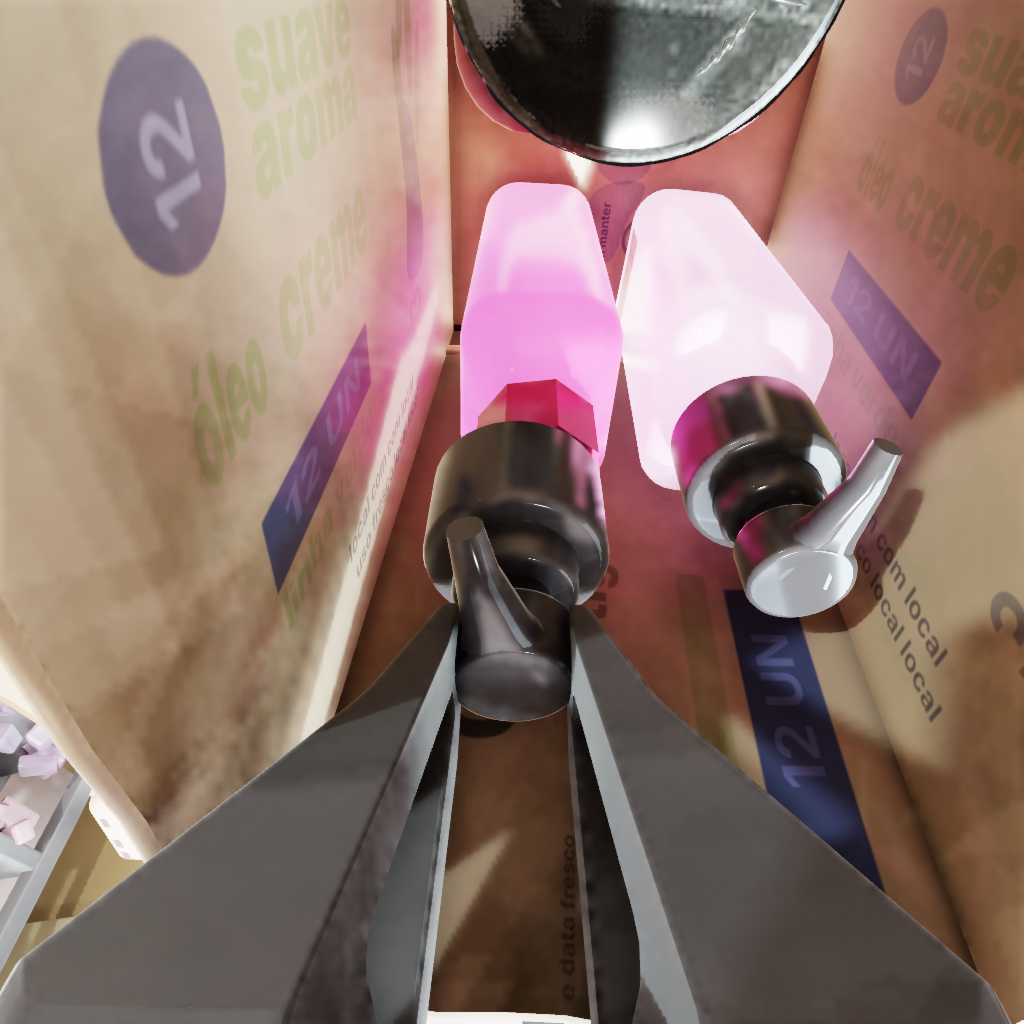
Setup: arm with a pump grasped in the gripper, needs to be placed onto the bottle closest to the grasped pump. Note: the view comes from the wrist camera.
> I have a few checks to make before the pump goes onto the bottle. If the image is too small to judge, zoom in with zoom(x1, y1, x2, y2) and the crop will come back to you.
zoom(300, 310, 830, 840)
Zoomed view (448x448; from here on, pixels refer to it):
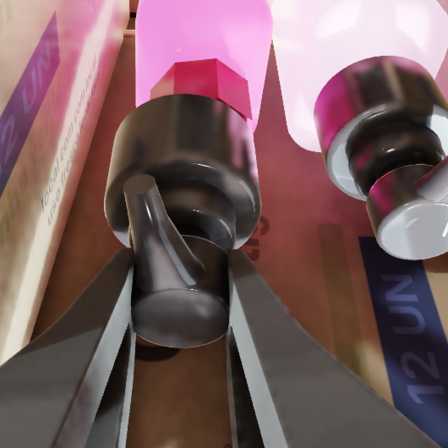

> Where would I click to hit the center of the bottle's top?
[201, 142]

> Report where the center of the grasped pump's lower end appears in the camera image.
[183, 152]

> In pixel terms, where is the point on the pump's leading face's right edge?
[254, 153]

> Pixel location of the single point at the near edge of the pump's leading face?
[183, 93]

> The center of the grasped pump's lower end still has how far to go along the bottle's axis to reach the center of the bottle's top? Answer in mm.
9 mm

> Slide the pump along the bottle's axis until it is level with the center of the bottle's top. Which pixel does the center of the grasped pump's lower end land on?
[184, 131]

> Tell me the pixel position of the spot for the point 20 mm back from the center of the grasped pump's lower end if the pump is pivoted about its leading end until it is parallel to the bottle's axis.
[182, 208]

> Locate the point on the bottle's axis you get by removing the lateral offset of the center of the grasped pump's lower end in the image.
[201, 163]

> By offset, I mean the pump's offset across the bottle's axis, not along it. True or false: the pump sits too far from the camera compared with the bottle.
False

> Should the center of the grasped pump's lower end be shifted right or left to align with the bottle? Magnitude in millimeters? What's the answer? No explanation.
4 mm right

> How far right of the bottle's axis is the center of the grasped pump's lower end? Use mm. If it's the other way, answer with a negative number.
-4
